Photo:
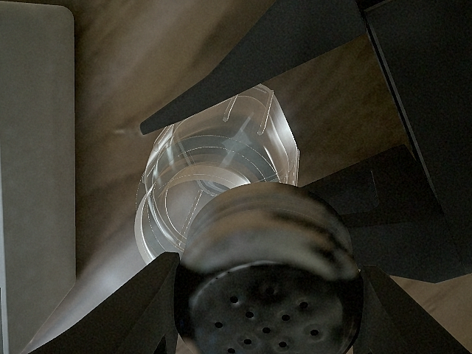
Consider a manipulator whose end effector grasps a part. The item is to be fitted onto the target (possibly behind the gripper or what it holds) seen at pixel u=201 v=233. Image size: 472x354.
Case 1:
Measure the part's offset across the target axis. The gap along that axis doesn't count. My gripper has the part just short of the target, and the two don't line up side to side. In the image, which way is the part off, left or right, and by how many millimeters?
Right, 15 mm

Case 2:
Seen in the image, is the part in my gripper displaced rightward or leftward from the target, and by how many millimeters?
Rightward, 15 mm

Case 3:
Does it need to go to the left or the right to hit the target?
left

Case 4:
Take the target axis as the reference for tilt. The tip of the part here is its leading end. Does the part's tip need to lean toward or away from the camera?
It needs to lean away from the camera.

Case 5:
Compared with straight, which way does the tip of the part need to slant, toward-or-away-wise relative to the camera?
Away from the camera

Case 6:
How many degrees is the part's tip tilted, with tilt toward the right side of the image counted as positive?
-3°
